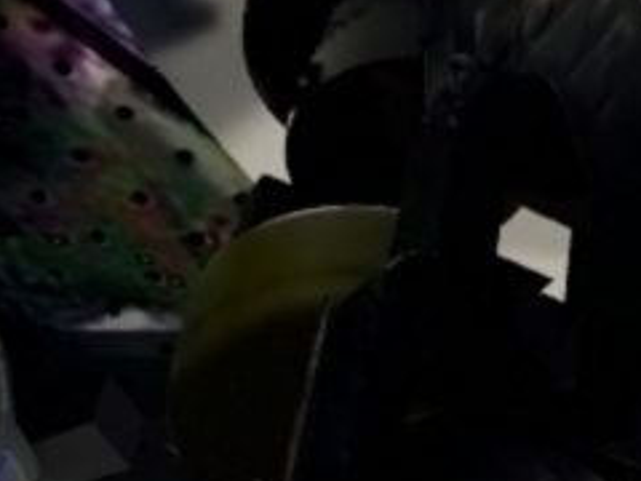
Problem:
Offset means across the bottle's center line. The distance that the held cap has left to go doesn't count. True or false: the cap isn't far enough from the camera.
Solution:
False
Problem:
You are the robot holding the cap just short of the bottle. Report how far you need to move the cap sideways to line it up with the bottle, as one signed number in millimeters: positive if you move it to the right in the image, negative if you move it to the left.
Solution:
+4.9 mm
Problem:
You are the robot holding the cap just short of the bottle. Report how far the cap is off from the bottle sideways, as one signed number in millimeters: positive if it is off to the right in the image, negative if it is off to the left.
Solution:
-4.9 mm
